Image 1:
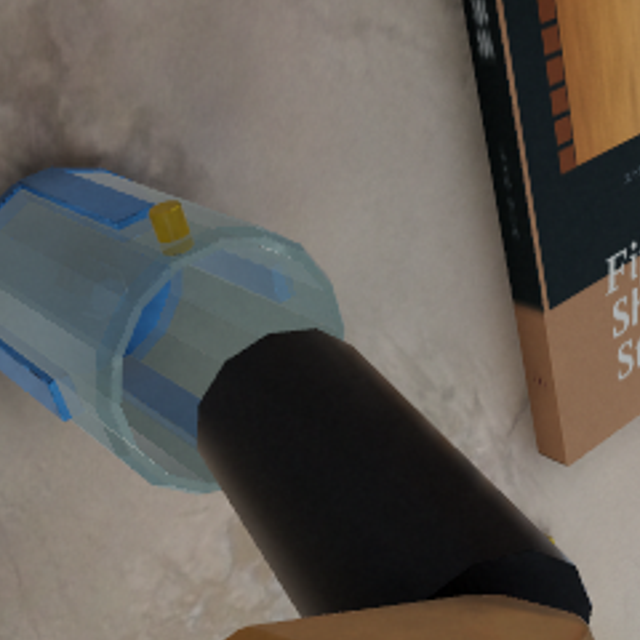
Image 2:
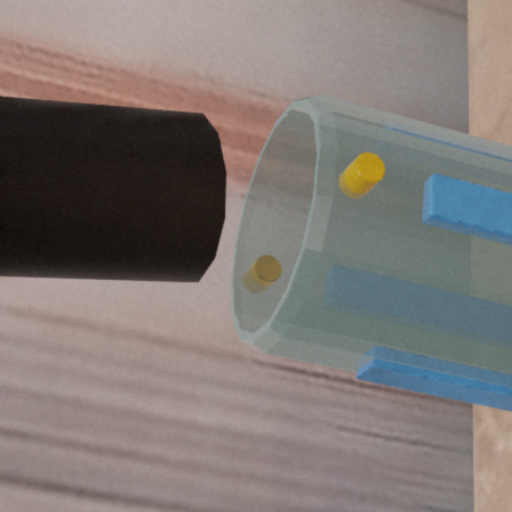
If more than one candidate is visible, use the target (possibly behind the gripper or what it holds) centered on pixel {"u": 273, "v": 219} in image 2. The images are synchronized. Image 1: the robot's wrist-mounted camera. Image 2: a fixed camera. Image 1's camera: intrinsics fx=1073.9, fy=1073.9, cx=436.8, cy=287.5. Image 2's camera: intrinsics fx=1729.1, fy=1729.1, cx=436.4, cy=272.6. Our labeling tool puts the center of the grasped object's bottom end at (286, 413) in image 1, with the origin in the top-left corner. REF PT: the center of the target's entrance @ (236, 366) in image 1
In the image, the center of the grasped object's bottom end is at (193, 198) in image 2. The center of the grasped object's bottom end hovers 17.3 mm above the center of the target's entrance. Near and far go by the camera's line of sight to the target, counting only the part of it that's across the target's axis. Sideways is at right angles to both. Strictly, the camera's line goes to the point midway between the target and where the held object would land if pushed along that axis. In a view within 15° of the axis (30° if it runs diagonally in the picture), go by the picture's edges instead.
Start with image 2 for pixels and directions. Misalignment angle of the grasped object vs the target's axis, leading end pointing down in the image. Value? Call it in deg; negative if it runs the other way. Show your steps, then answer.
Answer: Leading end at (193, 198)
30 mm back along its center line: (39, 189)
If it were straight, that would be at (38, 161)
The difference has a component of 27.5 px down in the image
At about 5.45 px/mm, that's 27.5 / 5.45 = 5.0 mm
Its rear end leans asin(5.0 / 30) = 10° that way, so its leading end points up in the image
Answer: -10
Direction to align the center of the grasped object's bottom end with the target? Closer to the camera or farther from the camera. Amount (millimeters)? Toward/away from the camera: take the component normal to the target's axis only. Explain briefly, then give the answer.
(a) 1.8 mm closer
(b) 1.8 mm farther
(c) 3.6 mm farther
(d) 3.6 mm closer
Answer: Image 2: leading end at (193, 198), target at (273, 219)
Image 1: leading end at (286, 413), target at (236, 366)
Let g be the gap along the axis, d the offset away from image 2's camera, and s the offset downward in image 2
s ≈ -0.3 mm
In image 2 it looks 15.6 mm out along the axis: 0.96 g + 0.27 d = 15.6
In image 1 it looks 3.0 mm across the axis (down is positive): -0.88 d + 0.47 s = 3.0
Solving: g = 17.3 mm, d = -3.6 mm
Answer: c
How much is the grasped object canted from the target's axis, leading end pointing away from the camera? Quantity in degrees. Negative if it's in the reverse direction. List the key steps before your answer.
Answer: If it were straight, the grasped object would be seen about 77° from end-on
It's seen about 68° from end-on
Its rear end leans 77 - 68 = 9° closer to the camera, so its leading end points farther from the camera
Answer: 9
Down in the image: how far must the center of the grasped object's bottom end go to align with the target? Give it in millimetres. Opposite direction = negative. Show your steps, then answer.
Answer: Leading end at (193, 198), target at (273, 219)
Gap along the axis ≈ 17.3 mm
Pushed straight in, it lands at (278, 219)
Its miss has a component of 1.8 px up in the image
Scale that way ≈ 5.11 px/mm
Offset = 1.8 / 5.11 = 0.4 mm
Answer: 0.4
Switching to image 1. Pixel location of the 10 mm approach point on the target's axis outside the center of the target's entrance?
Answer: (264, 381)
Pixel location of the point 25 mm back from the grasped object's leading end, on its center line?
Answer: (344, 486)
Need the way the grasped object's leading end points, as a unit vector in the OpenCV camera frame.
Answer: [-0.48, -0.37, 0.80]
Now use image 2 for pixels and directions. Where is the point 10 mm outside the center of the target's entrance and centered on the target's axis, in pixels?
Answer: (224, 208)
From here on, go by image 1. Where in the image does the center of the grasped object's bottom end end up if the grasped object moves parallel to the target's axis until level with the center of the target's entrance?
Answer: (236, 384)
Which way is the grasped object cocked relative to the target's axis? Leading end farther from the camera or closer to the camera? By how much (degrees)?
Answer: 4 degrees farther
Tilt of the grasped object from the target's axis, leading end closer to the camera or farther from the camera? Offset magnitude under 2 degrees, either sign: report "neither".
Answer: farther
